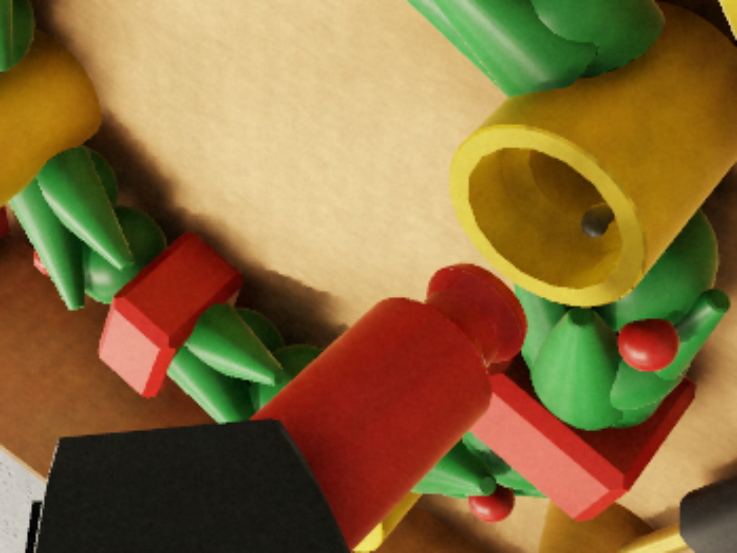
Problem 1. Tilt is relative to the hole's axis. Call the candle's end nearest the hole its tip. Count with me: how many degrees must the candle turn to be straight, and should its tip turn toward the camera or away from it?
1.7 degrees, away from the camera.
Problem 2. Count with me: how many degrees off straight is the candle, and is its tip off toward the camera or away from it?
1.7 degrees, toward the camera.
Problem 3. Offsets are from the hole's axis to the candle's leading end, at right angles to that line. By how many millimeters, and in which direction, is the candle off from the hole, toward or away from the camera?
6 mm away from the camera
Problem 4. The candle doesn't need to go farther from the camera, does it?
No, it doesn't.
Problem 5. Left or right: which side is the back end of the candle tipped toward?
Left
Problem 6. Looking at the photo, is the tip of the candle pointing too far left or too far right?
It's pointing too far right.
